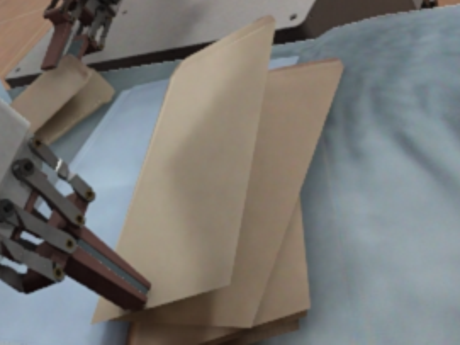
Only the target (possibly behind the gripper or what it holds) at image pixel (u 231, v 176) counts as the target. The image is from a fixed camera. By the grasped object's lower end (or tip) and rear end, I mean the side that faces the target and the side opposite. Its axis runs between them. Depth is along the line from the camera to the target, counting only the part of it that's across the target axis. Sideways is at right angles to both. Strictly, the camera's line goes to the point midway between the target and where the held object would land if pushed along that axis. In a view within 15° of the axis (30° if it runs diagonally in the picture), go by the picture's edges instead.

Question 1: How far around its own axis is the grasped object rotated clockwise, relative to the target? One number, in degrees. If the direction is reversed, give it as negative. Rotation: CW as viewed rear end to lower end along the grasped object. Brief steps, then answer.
Across its lower end, its midline runs from [140, 175] to [259, 122]
Matched to the target, that would run from [143, 167] to [257, 131]
So it's rolled about 7° anticlockwise
Answer: -7

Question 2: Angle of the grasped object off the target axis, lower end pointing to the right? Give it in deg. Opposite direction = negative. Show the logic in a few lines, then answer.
Lower end at [196, 150]
10 mm back along its center line: [187, 142]
If it were straight, that would be at [189, 140]
The difference has a component of 3.0 px to the left
At about 1.38 px/mm, that's 3.0 / 1.38 = 2.2 mm
Its rear end leans asin(2.2 / 10) = 13° that way, so its lower end points to the right
Answer: 13

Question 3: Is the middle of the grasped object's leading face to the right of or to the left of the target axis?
Left

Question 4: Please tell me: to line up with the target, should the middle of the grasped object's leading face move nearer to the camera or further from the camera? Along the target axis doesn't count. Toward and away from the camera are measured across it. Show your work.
Lower end at [196, 150], target at [231, 176]
Gap along the axis ≈ 26.3 mm
Pushed straight on, it lands at [213, 175]
Its miss has a component of 11.0 px further from the camera
Scale that way ≈ 0.77 px/mm
Offset = 11.0 / 0.77 = 14.3 mm
Answer: Nearer
